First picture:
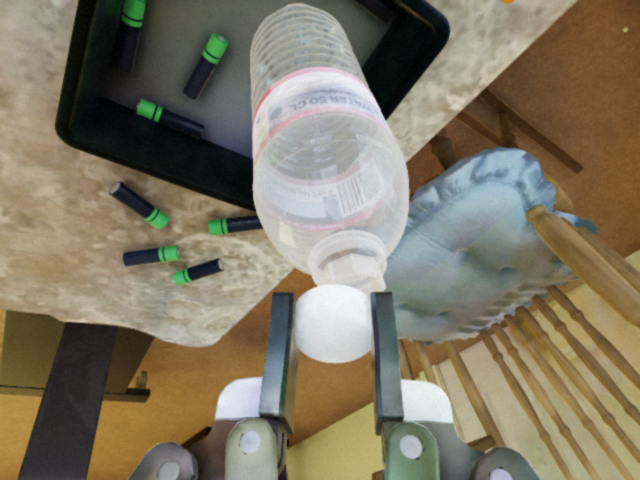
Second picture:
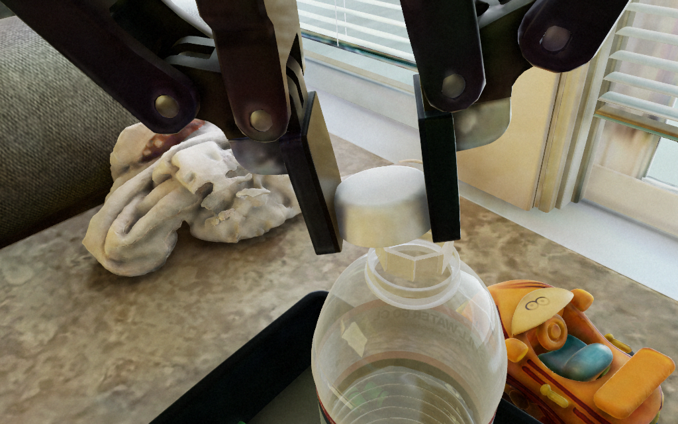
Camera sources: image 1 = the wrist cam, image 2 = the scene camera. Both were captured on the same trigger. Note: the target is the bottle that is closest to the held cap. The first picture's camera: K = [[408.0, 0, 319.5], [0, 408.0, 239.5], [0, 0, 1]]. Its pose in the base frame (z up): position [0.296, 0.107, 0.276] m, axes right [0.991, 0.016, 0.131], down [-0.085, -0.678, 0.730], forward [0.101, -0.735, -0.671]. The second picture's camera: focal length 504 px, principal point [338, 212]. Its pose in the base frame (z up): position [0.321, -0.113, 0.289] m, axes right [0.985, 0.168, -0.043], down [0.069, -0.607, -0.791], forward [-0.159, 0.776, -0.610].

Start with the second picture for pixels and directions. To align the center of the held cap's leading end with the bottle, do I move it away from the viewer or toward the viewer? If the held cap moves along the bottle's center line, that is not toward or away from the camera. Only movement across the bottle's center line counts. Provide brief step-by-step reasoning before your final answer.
The second picture: leading end at [386, 221], bottle at [414, 234]
The first picture: leading end at [334, 313], bottle at [354, 291]
Let g be the gap along the axis, d the offset away from the second picture's camera, and s the offset to the right in the second picture
s ≈ -7.7 mm
In the second picture it looks 3.0 mm out along the axis: 0.77 g + 0.64 d + 0.02 s = 3.0
In the first picture it looks 5.3 mm out along the axis: 0.83 g - 0.55 d + 0.09 s = 5.3
Solving: g = 5.8 mm, d = -2.1 mm
So: Away
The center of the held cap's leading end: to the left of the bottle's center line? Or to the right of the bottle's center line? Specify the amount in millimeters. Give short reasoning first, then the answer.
Leading end at [386, 221], bottle at [414, 234]
Gap along the axis ≈ 5.9 mm
Pushed straight on, it lands at [386, 237]
Its miss has a component of 28.1 px to the left
Scale that way ≈ 3.66 px/mm
Offset = 28.1 / 3.66 = 7.7 mm
So: Left, 7.7 mm
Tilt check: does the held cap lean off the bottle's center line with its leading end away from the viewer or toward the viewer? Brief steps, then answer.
Leading end at [386, 221]
10 mm back along its center line: [381, 187]
If it were straight, that would be at [387, 190]
The difference has a component of 3.5 px away from the viewer
At about 2.24 px/mm, that's 3.5 / 2.24 = 1.6 mm
Its back end leans asin(1.6 / 10) = 9° that way, so its leading end points toward the viewer
So: Toward
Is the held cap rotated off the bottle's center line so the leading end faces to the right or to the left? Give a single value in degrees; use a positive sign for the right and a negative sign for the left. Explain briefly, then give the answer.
Leading end at [386, 221]
10 mm back along its center line: [381, 187]
If it were straight, that would be at [387, 190]
The difference has a component of 6.6 px to the left
At about 3.9 px/mm, that's 6.6 / 3.9 = 1.7 mm
Its back end leans asin(1.7 / 10) = 10° that way, so its leading end points to the right
So: 10
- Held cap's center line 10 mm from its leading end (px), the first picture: [333, 337]
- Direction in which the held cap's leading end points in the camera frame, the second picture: [0.19, 0.87, 0.45]
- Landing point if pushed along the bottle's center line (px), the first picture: [331, 298]
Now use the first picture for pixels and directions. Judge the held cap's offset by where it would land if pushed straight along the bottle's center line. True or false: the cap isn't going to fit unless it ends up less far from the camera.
True
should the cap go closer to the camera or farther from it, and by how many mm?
closer to the camera, 1.1 mm
